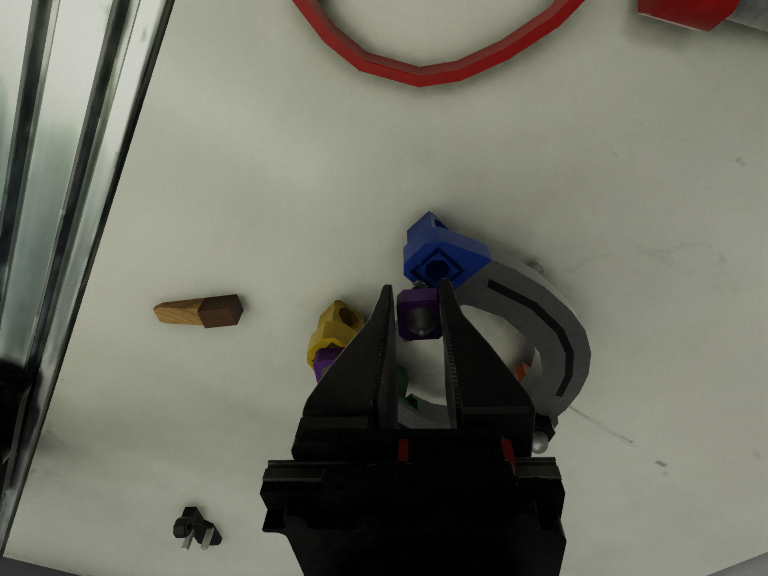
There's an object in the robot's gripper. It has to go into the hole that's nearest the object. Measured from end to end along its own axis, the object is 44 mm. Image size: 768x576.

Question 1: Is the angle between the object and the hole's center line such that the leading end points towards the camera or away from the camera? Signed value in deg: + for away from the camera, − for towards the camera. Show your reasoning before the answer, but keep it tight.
If it were straight, the object would be seen about 34° from end-on
It's seen about 29° from end-on
Its rear end leans 34 - 29 = 5° towards the camera, so its leading end points away from the camera
Answer: 5
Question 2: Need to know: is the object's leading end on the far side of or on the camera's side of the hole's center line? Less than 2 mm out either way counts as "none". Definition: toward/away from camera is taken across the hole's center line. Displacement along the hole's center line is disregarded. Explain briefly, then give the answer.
Leading end at (419, 283), hole at (437, 271)
Gap along the axis ≈ 1.7 mm
Pushed straight in, it lands at (418, 282)
Its miss has a component of 8.2 px away from the camera
Scale that way ≈ 1.63 px/mm
Offset = 8.2 / 1.63 = 5.0 mm
Answer: far side
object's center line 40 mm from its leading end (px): (421, 328)
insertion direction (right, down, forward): [0.02, -0.57, 0.82]
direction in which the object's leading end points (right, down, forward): [0.04, -0.49, 0.87]
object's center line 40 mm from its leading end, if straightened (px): (423, 335)
